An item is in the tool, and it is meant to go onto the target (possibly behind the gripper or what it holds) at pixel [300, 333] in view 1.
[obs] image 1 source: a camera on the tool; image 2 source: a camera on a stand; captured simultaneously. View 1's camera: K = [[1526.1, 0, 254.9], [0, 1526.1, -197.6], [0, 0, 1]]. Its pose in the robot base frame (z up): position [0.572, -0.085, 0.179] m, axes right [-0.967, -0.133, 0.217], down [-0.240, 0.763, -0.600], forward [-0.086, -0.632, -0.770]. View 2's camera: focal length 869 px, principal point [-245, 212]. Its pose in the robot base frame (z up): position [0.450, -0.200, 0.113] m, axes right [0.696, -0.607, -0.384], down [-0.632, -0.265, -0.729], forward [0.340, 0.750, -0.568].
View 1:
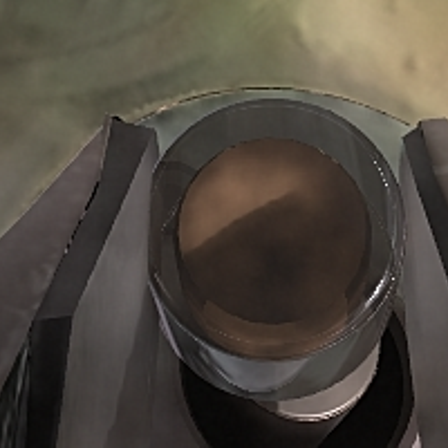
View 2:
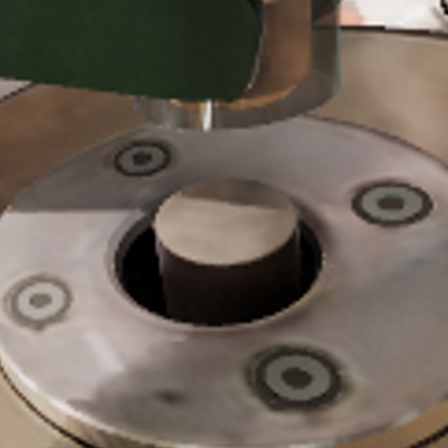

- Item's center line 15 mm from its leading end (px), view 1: [272, 226]
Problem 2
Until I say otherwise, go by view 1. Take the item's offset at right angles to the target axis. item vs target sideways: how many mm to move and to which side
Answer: 6.9 mm, right
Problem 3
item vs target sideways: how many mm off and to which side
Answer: 6.9 mm, left
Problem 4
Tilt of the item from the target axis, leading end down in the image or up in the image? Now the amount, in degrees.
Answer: Up, 5°
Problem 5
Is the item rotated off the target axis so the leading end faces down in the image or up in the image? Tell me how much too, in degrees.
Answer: Up, 5°
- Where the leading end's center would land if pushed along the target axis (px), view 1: [239, 328]
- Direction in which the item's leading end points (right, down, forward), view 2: [0.29, 0.88, 0.39]
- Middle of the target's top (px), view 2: [223, 217]
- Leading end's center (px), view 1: [273, 273]
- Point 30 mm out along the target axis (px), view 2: [204, 42]
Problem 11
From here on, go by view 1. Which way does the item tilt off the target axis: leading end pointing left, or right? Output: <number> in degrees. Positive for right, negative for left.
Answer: 14
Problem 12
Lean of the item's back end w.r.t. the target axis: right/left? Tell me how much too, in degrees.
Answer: Left, 14°
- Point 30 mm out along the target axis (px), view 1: [377, 227]
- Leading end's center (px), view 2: [232, 96]
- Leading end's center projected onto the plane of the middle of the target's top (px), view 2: [240, 186]
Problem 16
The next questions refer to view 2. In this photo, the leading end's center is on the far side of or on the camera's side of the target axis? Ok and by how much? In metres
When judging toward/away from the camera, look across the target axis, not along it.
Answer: Far side, 0.0064 m
